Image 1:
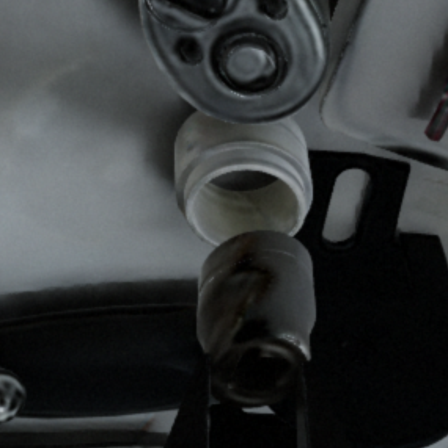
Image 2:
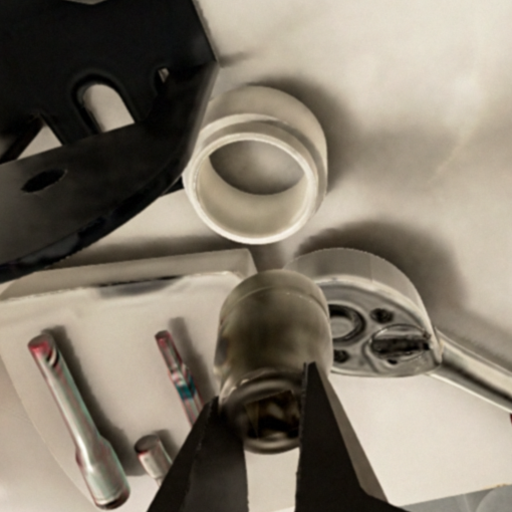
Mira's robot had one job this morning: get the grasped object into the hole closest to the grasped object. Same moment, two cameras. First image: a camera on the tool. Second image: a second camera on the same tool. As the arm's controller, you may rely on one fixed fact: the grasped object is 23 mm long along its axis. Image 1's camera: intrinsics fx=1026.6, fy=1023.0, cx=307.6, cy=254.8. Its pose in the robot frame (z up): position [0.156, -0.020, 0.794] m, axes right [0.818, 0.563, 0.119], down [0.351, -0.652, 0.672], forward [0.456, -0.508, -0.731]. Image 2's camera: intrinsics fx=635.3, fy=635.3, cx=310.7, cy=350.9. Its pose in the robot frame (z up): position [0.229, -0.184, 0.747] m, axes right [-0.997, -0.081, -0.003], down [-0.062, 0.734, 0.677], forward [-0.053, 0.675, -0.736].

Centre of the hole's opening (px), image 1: [245, 211]
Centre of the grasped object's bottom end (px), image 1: [254, 271]
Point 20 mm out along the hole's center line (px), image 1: [253, 281]
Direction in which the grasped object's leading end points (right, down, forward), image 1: [-0.05, -0.65, 0.76]
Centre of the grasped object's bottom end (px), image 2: [274, 318]
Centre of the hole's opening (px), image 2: [253, 191]
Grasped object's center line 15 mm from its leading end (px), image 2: [277, 382]
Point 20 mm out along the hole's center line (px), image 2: [244, 250]
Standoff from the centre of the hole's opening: 27.6 mm
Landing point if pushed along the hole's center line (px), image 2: [280, 229]
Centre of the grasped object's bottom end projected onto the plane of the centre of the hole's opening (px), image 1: [243, 173]
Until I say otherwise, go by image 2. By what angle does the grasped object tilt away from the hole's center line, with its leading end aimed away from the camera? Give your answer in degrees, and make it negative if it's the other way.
+1
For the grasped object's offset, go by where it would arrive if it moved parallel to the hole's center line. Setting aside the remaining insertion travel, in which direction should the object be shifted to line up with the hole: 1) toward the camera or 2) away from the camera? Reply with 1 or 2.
1
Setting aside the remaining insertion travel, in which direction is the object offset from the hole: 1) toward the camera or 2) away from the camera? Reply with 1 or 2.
2
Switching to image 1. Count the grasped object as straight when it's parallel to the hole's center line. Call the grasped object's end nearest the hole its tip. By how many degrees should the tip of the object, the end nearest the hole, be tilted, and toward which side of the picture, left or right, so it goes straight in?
4° to the left
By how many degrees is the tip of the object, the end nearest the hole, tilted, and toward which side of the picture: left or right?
4° to the right
